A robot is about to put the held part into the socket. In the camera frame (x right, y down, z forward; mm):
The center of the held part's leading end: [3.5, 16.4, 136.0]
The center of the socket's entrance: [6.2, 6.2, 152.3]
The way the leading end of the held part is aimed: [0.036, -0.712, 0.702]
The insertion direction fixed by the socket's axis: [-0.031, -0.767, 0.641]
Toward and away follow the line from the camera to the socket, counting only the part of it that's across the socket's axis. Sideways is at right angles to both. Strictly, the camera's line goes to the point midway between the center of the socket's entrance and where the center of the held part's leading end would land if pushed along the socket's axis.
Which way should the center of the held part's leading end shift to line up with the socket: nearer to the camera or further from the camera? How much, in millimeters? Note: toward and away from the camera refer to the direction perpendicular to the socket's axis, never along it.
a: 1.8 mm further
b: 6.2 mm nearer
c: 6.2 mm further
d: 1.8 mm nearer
c

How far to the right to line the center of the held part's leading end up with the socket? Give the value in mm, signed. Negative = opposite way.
2.8

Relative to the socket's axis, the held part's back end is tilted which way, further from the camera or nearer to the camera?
Nearer

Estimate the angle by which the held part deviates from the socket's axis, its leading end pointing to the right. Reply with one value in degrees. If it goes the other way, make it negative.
4
